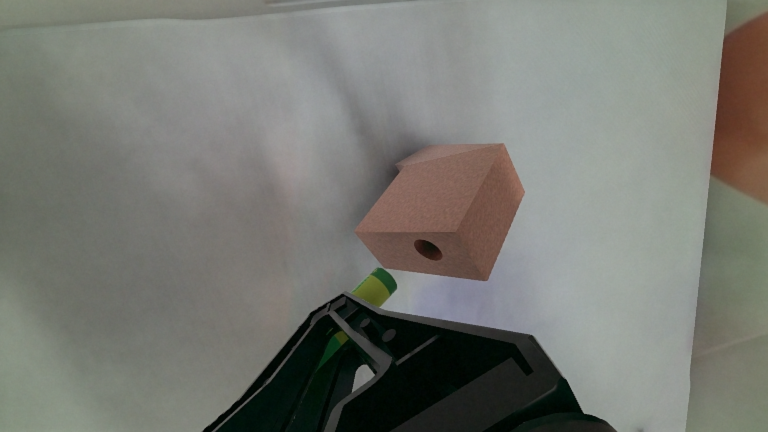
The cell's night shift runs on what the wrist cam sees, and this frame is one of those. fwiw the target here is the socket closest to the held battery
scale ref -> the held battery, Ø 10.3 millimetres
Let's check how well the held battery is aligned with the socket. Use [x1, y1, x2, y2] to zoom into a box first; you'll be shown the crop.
[350, 190, 480, 320]
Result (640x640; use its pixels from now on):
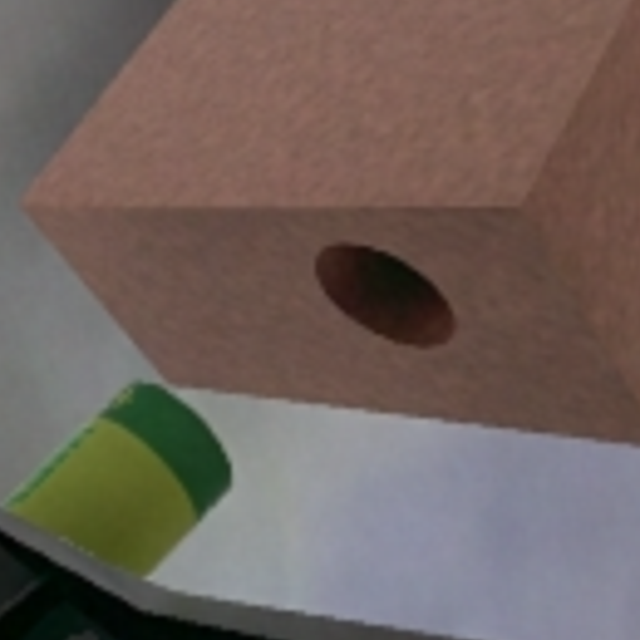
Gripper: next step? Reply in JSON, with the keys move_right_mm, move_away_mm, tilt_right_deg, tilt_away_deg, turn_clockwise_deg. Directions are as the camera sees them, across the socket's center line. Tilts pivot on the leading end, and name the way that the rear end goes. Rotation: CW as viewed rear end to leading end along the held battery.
{"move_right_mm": 7.0, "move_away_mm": -3.5, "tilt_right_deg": 11, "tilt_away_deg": 1, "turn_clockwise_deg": 0}
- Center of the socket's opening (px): [383, 296]
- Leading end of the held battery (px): [191, 422]
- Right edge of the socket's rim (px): [452, 338]
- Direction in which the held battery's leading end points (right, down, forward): [0.67, -0.57, 0.48]
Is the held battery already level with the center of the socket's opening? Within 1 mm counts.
No
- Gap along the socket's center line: 15 mm
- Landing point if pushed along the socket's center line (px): [291, 266]
